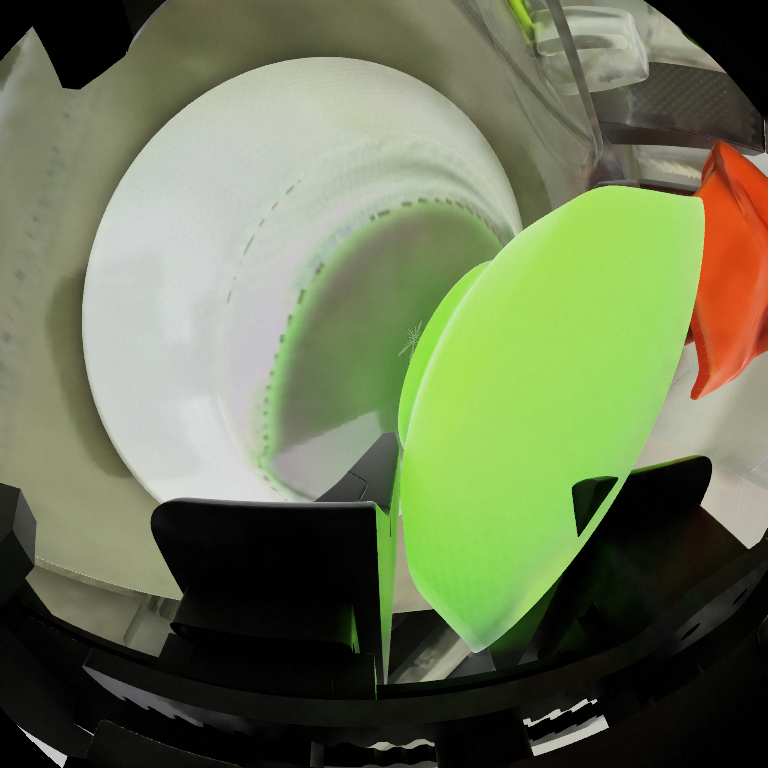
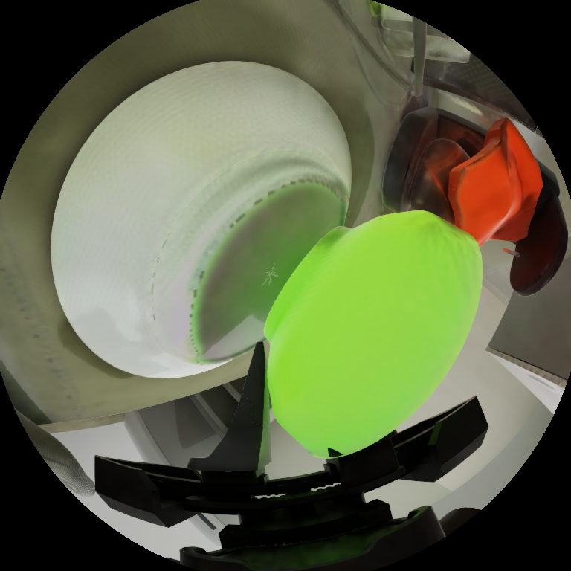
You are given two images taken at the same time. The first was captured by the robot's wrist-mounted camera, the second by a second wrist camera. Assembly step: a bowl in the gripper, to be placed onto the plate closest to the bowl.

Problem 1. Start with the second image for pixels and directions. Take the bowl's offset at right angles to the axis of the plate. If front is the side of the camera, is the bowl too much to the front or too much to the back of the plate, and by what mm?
Too much to the back, 18 mm.
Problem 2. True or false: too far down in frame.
False
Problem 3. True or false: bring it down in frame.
True
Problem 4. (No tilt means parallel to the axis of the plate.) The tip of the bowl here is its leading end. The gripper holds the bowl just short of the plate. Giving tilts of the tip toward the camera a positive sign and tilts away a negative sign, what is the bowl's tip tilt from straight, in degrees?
+11°
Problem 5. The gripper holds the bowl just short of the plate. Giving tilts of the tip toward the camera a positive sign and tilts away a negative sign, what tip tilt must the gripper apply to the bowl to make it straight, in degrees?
-11°
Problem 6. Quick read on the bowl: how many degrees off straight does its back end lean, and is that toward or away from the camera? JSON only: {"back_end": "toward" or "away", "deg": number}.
{"back_end": "away", "deg": 11}
